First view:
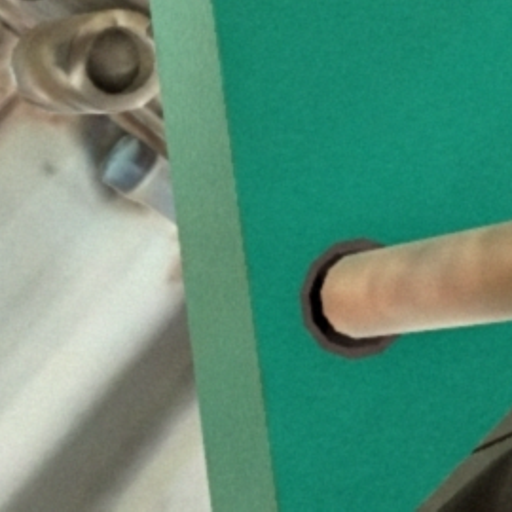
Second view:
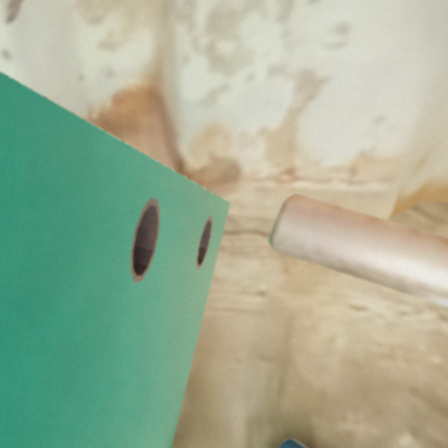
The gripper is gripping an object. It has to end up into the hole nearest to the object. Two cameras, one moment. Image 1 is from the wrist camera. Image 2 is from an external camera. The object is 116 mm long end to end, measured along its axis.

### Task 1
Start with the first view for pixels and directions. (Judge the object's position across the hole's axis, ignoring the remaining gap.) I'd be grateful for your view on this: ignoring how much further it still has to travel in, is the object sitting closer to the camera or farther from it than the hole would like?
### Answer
closer
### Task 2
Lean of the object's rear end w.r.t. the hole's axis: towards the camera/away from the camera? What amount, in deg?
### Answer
Away, 6.5°
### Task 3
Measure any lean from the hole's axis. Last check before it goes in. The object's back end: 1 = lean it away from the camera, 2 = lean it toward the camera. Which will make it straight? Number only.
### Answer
2
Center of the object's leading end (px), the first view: x=355, y=295
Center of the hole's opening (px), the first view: x=358, y=297
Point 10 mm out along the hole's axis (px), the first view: x=382, y=293
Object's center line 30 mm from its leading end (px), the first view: x=476, y=275
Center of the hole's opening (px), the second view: x=146, y=241
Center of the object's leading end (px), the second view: x=277, y=220
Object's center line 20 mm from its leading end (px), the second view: x=394, y=256
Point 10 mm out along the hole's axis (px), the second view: x=196, y=251
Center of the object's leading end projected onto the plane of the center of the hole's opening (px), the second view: x=154, y=198
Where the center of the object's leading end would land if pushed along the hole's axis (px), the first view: x=300, y=306
